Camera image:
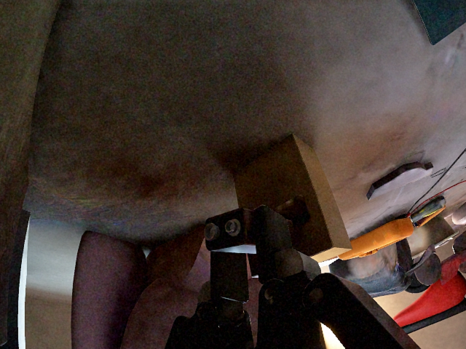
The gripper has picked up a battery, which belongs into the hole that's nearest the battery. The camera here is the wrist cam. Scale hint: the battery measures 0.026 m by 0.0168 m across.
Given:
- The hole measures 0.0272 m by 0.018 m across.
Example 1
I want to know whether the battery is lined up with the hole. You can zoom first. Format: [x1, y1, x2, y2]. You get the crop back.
[180, 160, 330, 310]
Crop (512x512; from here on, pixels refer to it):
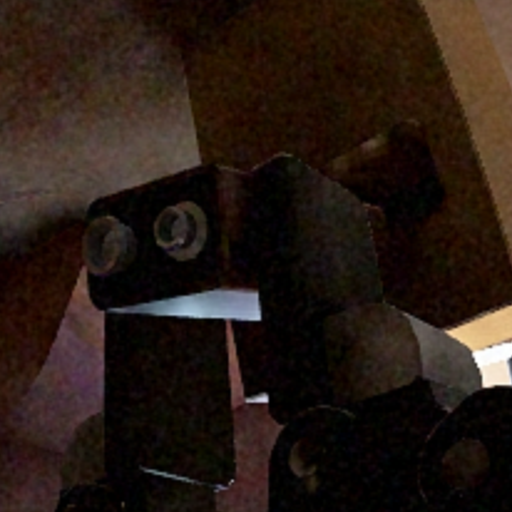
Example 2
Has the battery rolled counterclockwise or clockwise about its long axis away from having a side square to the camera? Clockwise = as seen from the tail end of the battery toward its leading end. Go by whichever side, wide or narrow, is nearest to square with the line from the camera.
counterclockwise
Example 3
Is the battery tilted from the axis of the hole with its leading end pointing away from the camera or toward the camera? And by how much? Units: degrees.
away, 4 deg
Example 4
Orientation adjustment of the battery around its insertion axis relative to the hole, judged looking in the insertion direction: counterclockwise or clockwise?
counterclockwise
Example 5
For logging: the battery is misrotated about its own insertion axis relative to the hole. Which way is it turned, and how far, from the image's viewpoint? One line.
clockwise 9 degrees
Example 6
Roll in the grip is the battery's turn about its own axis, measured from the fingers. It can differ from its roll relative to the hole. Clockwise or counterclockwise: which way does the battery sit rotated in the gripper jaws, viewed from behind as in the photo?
Clockwise
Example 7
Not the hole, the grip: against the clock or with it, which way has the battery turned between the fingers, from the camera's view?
with
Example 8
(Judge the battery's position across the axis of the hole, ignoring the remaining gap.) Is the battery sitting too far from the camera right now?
Yes
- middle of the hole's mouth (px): (369, 191)
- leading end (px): (328, 265)
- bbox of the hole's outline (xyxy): [299, 112, 448, 266]
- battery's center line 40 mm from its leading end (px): (173, 243)
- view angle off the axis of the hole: 35 deg
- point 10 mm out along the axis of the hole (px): (336, 182)
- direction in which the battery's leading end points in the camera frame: [0.67, 0.28, 0.69]
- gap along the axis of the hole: 2.3 mm
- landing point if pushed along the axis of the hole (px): (335, 266)
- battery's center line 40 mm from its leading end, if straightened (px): (161, 236)
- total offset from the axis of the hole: 14.7 mm
